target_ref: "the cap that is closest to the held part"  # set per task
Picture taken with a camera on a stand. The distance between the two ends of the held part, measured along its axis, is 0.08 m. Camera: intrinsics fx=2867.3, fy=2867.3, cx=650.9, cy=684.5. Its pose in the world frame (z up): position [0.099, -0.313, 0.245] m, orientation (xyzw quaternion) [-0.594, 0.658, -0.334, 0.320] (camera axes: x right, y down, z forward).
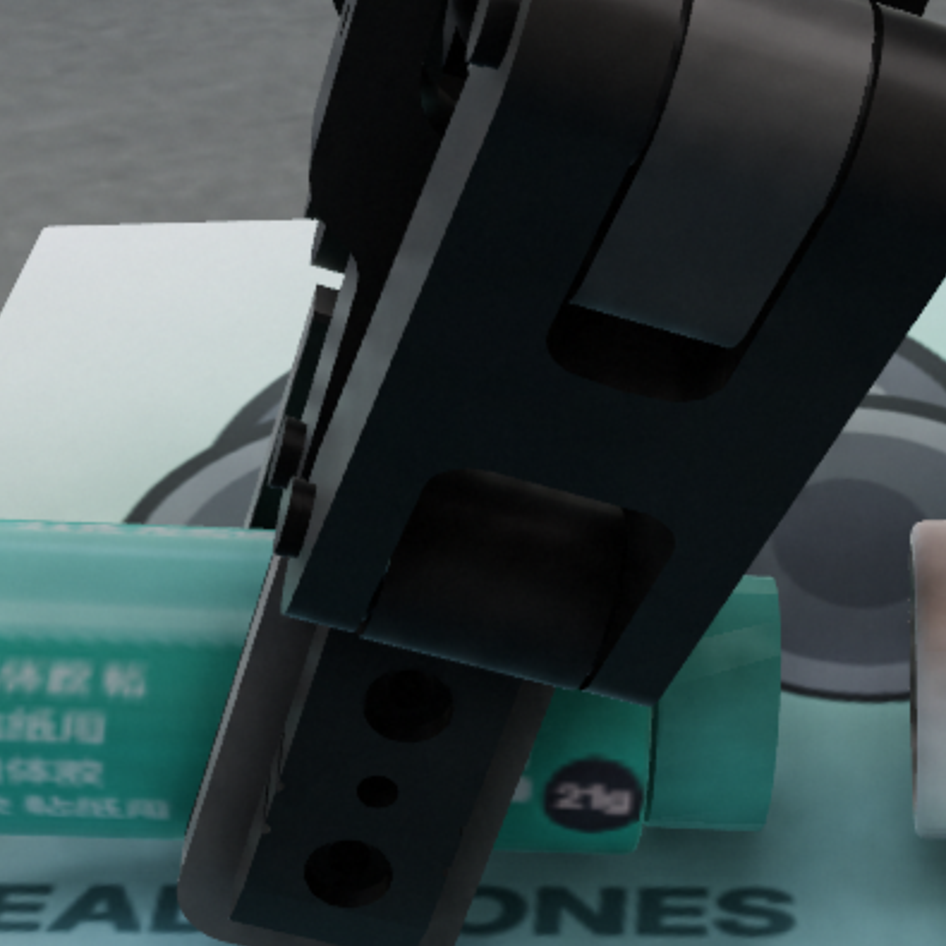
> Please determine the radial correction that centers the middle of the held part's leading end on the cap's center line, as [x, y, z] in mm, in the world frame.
[-0.3, 0.1, 2.4]
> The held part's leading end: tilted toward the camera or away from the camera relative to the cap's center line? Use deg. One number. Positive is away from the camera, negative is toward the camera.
8.1
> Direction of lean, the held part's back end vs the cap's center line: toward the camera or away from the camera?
toward
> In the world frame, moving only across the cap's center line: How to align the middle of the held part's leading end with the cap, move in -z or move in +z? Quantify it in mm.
2.4 mm +z
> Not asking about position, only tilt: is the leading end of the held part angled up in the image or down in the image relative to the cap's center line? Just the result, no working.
down
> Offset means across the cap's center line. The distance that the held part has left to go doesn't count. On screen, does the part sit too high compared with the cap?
No
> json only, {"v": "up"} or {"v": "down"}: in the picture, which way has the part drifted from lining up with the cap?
{"v": "down"}
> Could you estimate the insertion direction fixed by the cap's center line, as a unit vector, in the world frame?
[-0.14, -0.99, 0.02]
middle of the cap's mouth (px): (913, 679)
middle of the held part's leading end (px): (766, 703)
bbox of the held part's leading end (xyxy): [752, 577, 782, 829]
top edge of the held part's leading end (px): (771, 576)
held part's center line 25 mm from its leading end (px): (461, 692)
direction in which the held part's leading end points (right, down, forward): [1.00, 0.04, 0.07]
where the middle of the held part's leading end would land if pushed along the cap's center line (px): (912, 701)
